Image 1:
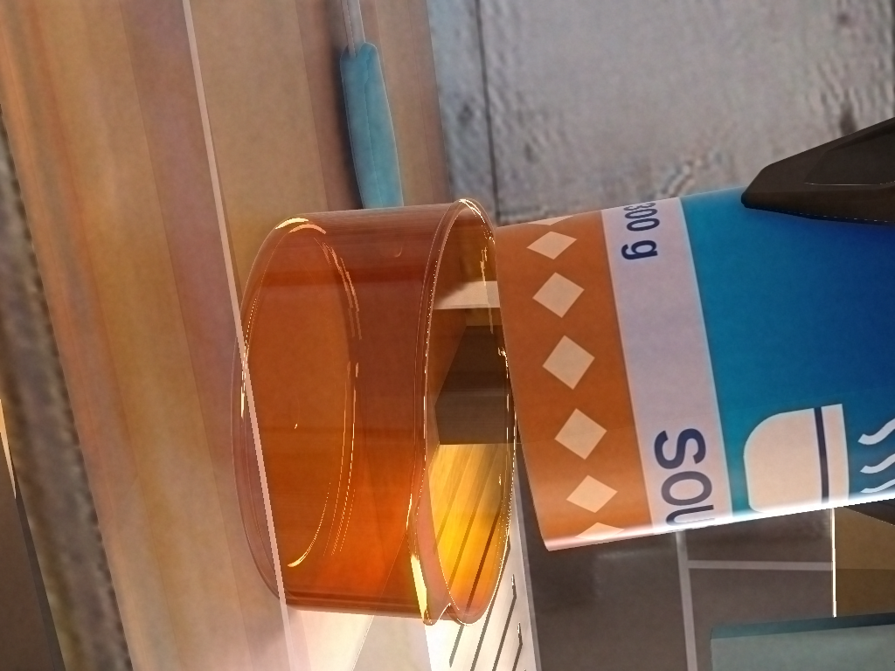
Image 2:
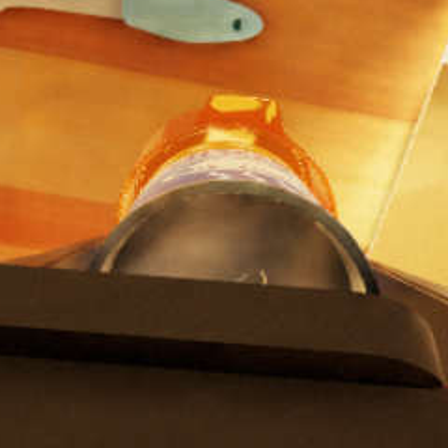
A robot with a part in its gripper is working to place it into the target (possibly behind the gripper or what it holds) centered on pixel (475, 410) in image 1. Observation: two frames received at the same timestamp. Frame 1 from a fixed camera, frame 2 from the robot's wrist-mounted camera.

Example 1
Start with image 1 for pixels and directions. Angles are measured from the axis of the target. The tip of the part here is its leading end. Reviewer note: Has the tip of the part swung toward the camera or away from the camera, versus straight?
The tip has swung 8° toward the camera.
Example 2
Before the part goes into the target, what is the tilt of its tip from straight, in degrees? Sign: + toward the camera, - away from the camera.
+8°
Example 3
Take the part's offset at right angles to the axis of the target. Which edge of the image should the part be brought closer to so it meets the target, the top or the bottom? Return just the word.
bottom
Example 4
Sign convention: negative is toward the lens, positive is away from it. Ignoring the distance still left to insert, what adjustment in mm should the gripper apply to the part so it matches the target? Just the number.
-3.3
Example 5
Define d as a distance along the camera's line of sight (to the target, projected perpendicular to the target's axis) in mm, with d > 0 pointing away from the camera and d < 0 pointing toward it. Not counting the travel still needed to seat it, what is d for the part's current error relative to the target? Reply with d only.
3.3
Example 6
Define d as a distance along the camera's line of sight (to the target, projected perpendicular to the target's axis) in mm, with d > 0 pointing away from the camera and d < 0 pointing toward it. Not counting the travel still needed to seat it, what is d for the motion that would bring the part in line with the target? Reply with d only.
-3.3
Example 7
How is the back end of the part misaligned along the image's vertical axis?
Tilted up
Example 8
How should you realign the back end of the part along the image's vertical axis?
Tilt it down
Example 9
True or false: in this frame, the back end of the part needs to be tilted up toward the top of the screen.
False
